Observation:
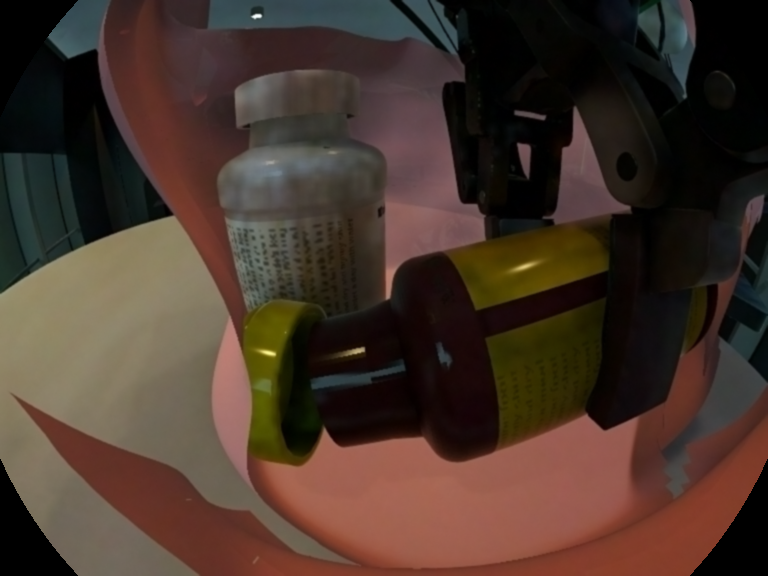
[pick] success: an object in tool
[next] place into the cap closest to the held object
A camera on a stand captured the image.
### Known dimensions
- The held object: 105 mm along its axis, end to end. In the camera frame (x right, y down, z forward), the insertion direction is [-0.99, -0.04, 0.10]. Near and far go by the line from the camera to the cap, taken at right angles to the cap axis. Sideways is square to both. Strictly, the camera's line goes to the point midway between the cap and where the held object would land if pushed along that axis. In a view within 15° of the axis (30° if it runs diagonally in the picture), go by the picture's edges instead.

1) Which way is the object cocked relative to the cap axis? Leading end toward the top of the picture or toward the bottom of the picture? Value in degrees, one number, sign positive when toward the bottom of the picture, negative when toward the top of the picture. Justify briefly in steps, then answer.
Leading end at (333, 383)
50 mm back along its center line: (532, 331)
If it were straight, that would be at (538, 390)
The difference has a component of 57.9 px toward the top of the picture
At about 4.02 px/mm, that's 57.9 / 4.02 = 14.4 mm
Its rear end leans asin(14.4 / 50) = 17° that way, so its leading end points toward the bottom of the picture
Final answer: 17
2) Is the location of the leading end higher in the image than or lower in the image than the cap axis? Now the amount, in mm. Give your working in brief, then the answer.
Leading end at (333, 383), cap at (311, 385)
Gap along the axis ≈ 5.3 mm
Pushed straight in, it lands at (313, 380)
Its miss has a component of 5.0 px toward the top of the picture
Scale that way ≈ 4.06 px/mm
Offset = 5.0 / 4.06 = 1.2 mm
Final answer: 1.2 mm higher
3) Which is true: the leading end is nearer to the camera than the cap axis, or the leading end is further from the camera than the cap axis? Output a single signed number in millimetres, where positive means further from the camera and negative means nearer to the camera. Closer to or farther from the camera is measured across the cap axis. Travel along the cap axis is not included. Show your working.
Leading end at (333, 383), cap at (311, 385)
Gap along the axis ≈ 5.3 mm
Pushed straight in, it lands at (313, 380)
Its miss has a component of 1.5 px further from the camera
Scale that way ≈ 1.31 px/mm
Offset = 1.5 / 1.31 = 1.1 mm
Final answer: 1.1
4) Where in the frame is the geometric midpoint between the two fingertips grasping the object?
(561, 366)
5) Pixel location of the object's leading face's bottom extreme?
(346, 446)
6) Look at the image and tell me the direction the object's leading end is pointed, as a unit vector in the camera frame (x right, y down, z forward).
[-0.97, 0.24, 0.04]
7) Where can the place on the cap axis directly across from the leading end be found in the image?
(332, 388)
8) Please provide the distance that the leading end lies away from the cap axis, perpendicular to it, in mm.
1.7
